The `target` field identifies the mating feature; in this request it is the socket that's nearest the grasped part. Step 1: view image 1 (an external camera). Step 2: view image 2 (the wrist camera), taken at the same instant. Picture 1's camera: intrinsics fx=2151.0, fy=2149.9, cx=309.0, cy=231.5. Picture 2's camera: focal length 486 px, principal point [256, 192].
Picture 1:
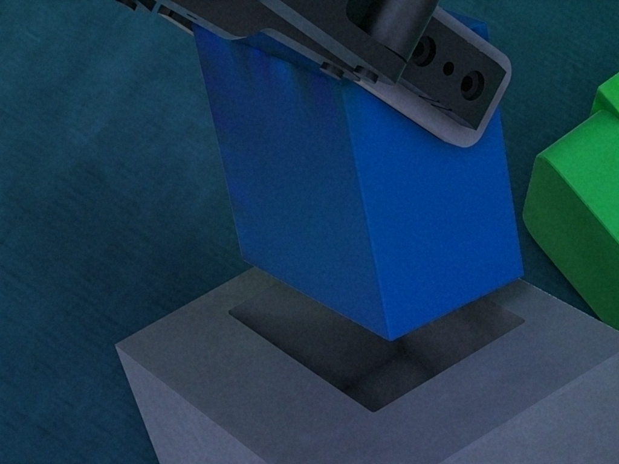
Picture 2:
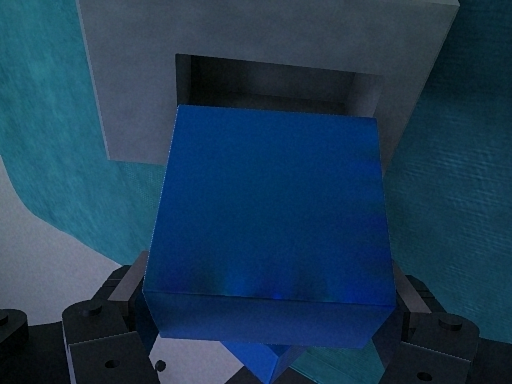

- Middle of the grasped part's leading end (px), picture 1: [378, 268]
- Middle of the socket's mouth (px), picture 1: [370, 316]
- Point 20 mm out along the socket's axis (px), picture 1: [348, 245]
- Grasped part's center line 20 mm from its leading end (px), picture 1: [364, 192]
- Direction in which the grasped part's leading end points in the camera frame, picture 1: [0.18, 0.89, 0.43]
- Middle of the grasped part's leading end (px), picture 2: [273, 147]
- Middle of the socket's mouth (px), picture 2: [274, 115]
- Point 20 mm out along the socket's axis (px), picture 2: [273, 156]
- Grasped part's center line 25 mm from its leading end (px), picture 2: [271, 208]
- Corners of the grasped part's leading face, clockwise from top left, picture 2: [178, 103], [378, 116], [352, 184], [186, 174]
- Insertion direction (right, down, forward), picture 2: [0.04, -0.77, 0.64]
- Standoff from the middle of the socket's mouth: 10 mm
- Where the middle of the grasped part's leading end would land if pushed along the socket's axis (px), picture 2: [274, 128]
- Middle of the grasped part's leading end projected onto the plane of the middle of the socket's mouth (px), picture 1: [389, 303]
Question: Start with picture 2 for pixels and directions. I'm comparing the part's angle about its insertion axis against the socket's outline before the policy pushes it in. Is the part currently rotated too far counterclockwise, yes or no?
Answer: Yes.
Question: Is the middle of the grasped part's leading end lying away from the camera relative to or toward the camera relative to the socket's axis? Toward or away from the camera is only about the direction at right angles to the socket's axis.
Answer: Away
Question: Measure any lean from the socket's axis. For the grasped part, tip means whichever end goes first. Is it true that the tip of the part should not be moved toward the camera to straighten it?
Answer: Yes
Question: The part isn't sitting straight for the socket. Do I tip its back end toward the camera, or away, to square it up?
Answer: Toward
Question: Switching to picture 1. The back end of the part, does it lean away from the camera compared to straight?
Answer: Yes
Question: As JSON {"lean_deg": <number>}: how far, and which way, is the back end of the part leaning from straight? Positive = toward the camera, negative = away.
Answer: {"lean_deg": -3.0}
